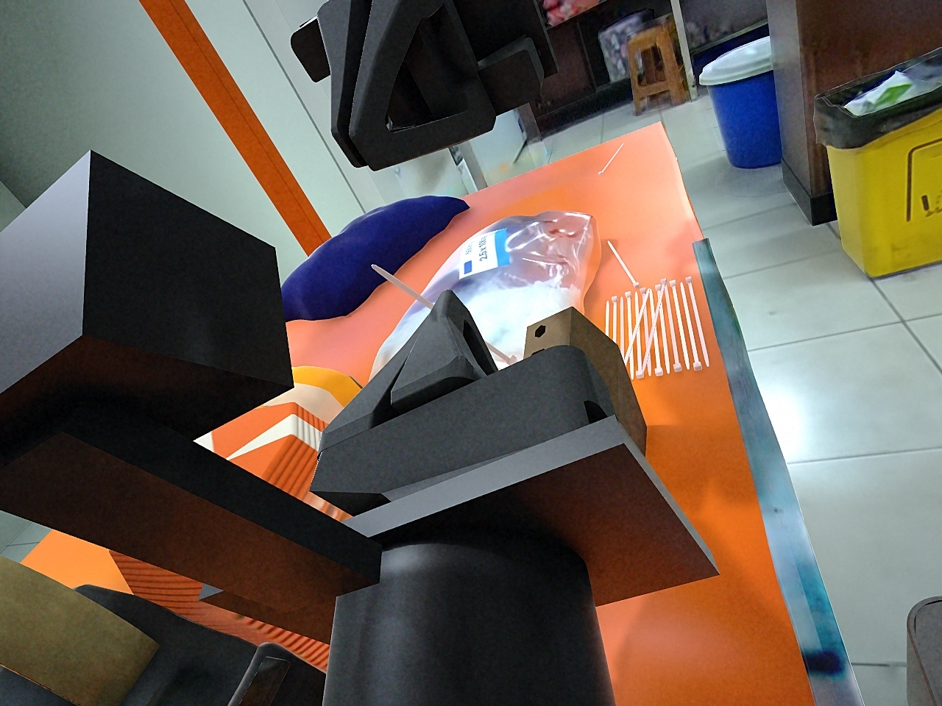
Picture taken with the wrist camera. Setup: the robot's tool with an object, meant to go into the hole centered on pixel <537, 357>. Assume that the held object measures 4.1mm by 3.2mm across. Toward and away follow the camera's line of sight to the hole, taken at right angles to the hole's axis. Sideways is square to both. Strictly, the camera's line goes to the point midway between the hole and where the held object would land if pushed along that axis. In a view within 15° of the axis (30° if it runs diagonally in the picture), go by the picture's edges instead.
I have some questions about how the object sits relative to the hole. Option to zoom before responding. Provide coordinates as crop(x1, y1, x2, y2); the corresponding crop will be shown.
crop(450, 320, 560, 430)
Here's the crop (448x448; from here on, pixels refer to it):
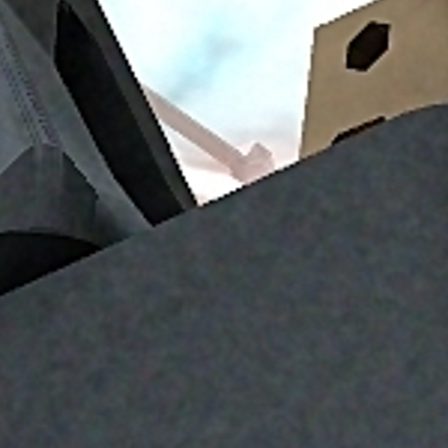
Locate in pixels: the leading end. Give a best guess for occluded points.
(258, 169)
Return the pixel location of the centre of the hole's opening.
(357, 151)
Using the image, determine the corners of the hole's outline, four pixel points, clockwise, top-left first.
(331, 136), (388, 113), (383, 167), (326, 190)
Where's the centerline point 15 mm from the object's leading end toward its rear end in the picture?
(198, 127)
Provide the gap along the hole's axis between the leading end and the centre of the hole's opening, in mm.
4.7
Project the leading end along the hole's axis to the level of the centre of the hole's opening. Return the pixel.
(287, 189)
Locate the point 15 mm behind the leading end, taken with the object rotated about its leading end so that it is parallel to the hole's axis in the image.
(163, 102)
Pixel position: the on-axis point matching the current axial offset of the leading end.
(328, 130)
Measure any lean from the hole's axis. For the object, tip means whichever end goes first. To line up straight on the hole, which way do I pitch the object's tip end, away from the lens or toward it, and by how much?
Toward the lens, 24°
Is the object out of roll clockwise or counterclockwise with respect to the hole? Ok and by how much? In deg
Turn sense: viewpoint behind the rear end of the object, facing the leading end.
Can't tell exactly from this view: probably between 17° clockwise and 14° counterclockwise. A closer look or another angle would help.
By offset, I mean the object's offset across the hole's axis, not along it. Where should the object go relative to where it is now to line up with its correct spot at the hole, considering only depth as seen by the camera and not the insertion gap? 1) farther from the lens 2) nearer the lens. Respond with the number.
2
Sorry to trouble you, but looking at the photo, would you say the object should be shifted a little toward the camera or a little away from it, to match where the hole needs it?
toward
